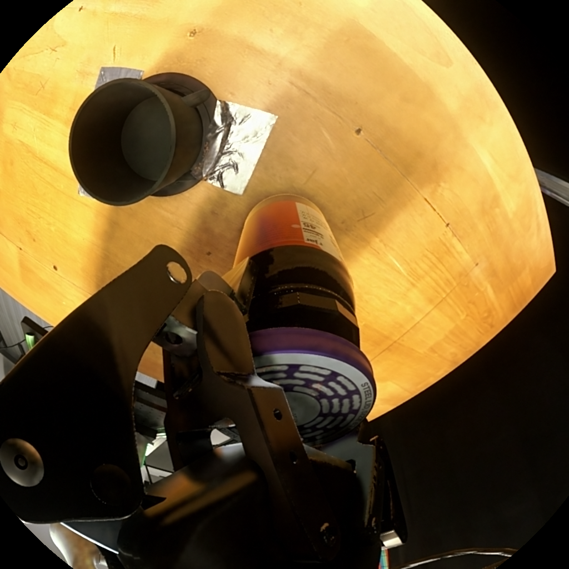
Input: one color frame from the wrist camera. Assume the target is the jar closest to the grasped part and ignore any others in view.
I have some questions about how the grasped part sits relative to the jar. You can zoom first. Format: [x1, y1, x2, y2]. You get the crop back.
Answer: [180, 200, 490, 510]
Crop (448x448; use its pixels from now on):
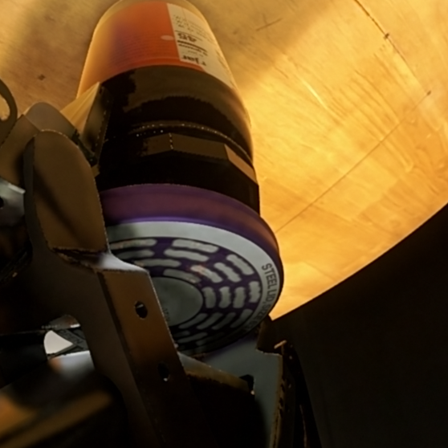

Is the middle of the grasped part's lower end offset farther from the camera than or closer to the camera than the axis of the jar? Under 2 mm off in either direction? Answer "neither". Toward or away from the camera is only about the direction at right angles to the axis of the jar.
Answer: closer

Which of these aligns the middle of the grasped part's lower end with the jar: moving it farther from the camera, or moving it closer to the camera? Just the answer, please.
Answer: farther

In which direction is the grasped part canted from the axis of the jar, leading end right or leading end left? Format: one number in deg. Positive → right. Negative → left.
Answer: 1

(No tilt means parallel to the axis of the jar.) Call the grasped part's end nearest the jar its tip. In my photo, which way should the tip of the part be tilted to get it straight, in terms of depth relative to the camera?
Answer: Toward the camera

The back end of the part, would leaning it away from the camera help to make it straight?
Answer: Yes

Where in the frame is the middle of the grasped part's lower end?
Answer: (153, 281)

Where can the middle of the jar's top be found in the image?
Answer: (166, 222)

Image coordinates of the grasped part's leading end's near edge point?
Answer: (144, 182)

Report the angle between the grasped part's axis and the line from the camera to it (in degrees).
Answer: 53°

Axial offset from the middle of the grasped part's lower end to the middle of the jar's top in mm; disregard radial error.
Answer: 23 mm

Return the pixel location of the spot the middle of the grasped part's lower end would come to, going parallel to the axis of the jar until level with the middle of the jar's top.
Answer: (150, 215)
